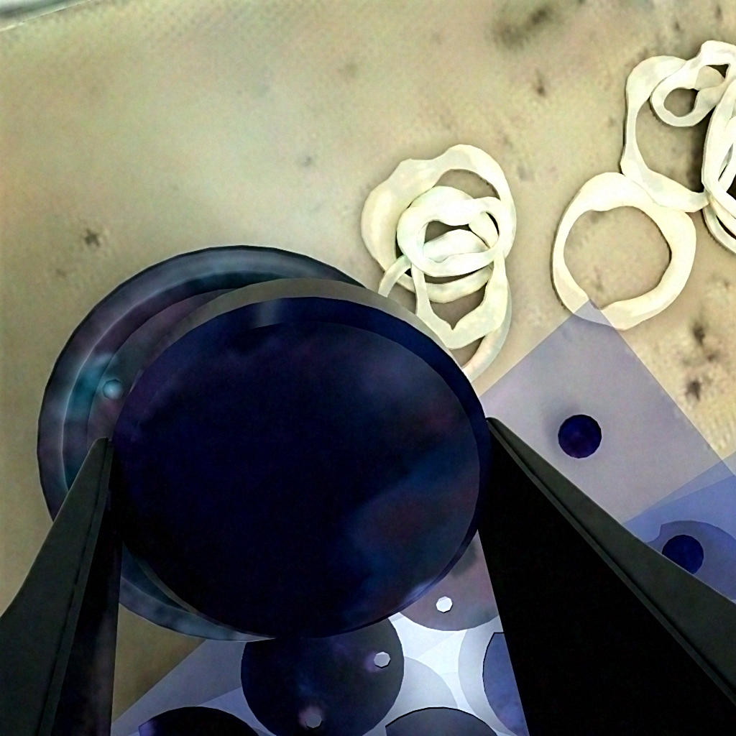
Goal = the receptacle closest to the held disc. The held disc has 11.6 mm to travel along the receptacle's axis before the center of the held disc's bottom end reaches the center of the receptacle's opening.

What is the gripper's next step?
Swing the held disc's rear end 16 deg toward the top of the picture, pivoting on its leading end. Move the held disc 0.0098 m to the left and 0.0016 m toward the bottom of the picture. Then push it straight in.
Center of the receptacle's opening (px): (245, 448)
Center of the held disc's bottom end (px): (302, 450)
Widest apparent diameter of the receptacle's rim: 353 px
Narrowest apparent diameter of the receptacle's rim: 342 px
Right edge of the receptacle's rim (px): (418, 444)
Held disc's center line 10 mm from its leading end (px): (305, 479)
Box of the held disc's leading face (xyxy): [121, 278, 475, 598]
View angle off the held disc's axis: 26 deg
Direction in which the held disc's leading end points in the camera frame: [-0.11, -0.35, 0.93]
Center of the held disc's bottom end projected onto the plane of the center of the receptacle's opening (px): (300, 438)
